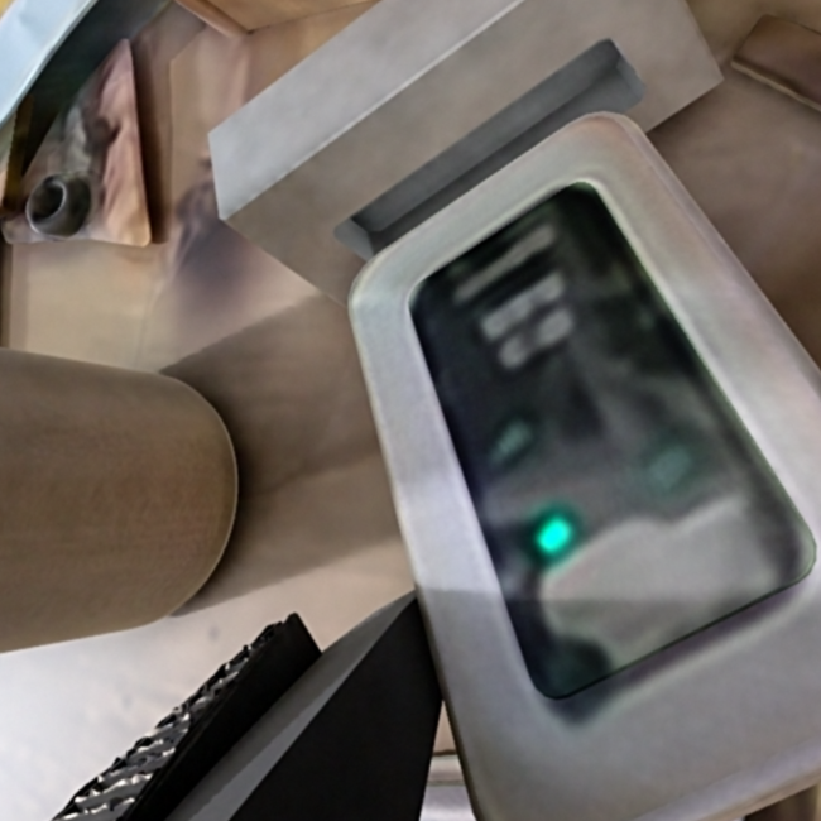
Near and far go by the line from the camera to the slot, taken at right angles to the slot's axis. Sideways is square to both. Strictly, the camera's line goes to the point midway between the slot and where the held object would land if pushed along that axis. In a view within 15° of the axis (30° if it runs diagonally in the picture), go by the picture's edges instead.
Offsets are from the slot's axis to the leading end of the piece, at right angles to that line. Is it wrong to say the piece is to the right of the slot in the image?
Yes
